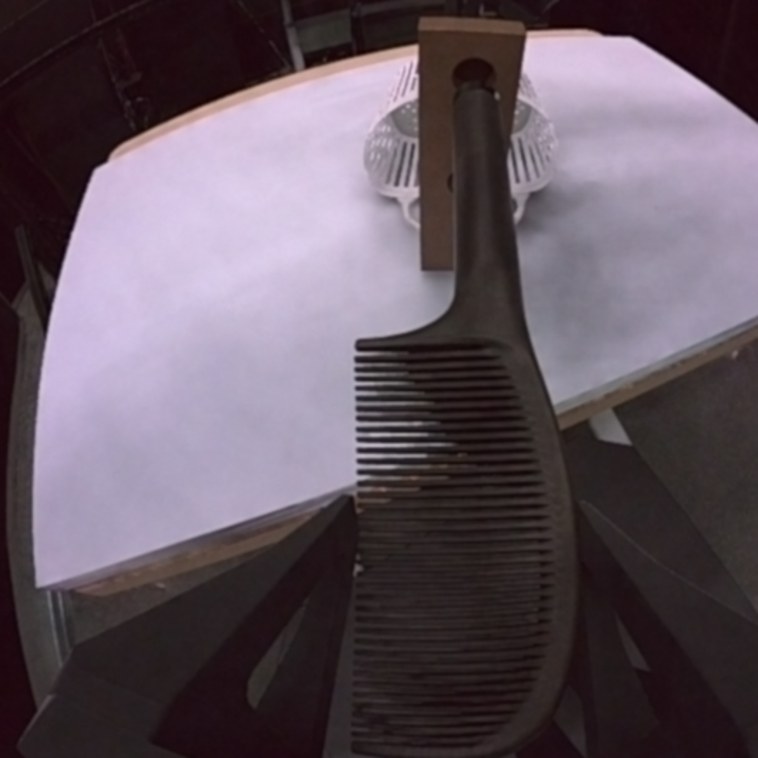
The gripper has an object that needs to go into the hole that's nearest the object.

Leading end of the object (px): (475,98)
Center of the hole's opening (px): (474,77)
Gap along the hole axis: 0.0274 m
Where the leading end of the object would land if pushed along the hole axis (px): (472,73)

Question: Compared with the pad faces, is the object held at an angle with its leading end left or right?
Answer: Left

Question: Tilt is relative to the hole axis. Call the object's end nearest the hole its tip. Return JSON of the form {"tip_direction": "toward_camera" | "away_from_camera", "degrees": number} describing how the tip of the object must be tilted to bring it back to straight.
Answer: {"tip_direction": "away_from_camera", "degrees": 4}

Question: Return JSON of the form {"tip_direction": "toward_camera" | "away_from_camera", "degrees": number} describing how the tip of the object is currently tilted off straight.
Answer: {"tip_direction": "toward_camera", "degrees": 4}

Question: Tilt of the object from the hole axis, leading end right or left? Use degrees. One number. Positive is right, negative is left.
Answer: 1

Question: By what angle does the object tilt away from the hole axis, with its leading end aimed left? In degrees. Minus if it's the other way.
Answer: -1

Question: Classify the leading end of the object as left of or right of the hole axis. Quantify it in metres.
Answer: 0.0004 m left

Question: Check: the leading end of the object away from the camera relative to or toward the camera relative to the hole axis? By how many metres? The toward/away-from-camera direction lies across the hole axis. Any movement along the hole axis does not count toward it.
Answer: 0.0023 m toward

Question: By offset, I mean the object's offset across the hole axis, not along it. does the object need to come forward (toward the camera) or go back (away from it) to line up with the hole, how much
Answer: back, 2.3 mm
